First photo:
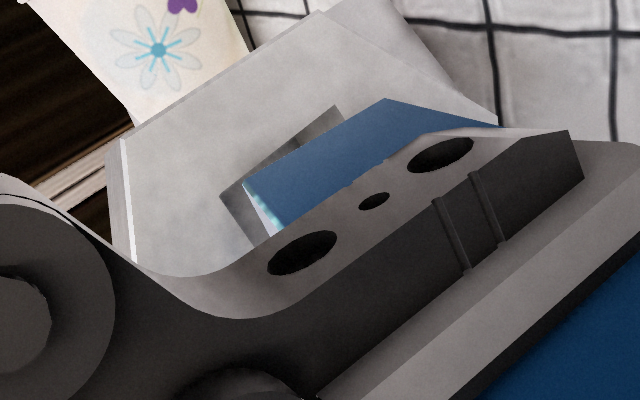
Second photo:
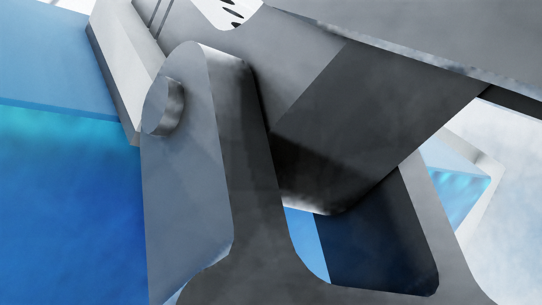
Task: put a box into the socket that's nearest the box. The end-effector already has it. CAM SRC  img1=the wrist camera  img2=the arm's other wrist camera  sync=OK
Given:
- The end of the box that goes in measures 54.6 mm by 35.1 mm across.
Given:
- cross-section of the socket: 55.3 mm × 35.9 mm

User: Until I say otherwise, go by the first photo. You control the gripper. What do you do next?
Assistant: Swing the box's back end 16 degrees up in the image and 5 degrees farther from the camera, pivoting on its leading end. Roll it 5 degrees counterclockwise, as seen from its back end. Then slide it straight in.
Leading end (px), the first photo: (362, 243)
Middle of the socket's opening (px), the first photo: (341, 242)
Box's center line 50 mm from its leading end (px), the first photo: (465, 336)
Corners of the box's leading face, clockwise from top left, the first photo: (237, 176), (381, 98), (471, 301), (345, 376)
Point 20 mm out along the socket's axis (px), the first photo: (380, 244)
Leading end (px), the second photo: (381, 224)
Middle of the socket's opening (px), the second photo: (413, 225)
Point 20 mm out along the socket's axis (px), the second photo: (354, 224)
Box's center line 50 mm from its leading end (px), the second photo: (242, 224)
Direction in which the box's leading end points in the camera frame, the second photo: [0.69, 0.09, 0.72]
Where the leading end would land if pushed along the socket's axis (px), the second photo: (412, 224)
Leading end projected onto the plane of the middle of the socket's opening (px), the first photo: (342, 241)
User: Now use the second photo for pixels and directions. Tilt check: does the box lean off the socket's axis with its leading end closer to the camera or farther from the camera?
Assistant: Farther
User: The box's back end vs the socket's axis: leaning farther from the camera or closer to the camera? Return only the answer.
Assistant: Closer
